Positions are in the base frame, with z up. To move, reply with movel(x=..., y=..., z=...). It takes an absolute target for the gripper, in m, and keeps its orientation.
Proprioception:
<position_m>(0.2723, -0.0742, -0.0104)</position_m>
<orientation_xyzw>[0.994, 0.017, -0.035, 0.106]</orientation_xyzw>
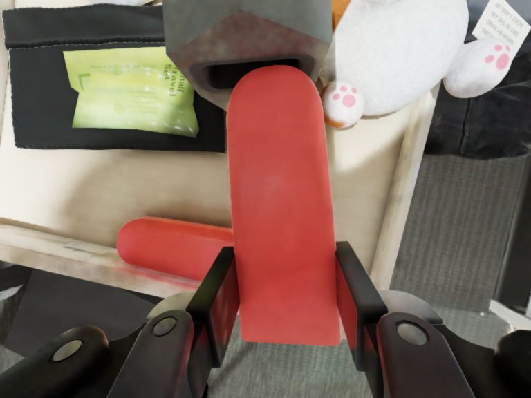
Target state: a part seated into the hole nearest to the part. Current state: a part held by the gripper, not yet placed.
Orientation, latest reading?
[0.994, 0.017, -0.035, 0.106]
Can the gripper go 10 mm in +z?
movel(x=0.2723, y=-0.0742, z=-0.0004)
